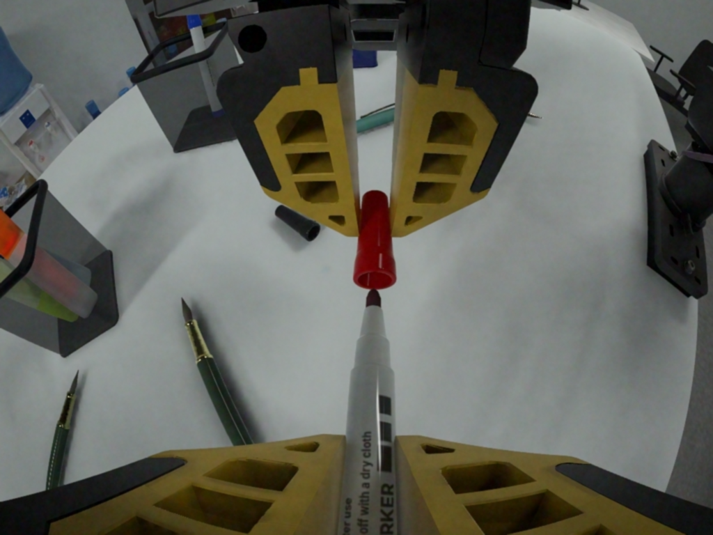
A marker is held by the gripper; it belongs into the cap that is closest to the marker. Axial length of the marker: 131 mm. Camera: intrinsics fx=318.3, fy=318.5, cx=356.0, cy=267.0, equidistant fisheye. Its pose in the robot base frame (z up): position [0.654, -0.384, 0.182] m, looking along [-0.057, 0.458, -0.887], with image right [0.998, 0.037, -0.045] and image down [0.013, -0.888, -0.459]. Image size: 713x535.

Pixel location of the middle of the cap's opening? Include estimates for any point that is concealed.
[374, 280]
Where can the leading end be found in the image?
[373, 289]
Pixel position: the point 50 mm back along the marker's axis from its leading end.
[370, 454]
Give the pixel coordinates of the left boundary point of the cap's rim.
[358, 280]
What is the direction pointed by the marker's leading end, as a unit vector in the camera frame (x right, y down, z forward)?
[0.05, -0.69, 0.72]
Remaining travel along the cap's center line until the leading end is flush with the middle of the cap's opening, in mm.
3.4 mm
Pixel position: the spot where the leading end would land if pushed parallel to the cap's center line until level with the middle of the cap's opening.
[373, 279]
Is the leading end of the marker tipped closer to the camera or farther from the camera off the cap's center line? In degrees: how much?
Farther, 16°
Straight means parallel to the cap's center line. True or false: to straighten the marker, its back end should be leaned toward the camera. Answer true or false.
false
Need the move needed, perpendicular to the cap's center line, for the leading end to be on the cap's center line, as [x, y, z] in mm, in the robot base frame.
[0.3, 0.0, -0.5]
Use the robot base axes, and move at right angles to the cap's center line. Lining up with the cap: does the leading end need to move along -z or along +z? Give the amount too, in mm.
-z, 0.5 mm
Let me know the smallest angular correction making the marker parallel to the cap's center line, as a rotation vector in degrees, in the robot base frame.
[16, 0, 0]
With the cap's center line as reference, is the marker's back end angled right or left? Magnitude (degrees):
0°
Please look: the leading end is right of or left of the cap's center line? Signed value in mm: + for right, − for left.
-0.3
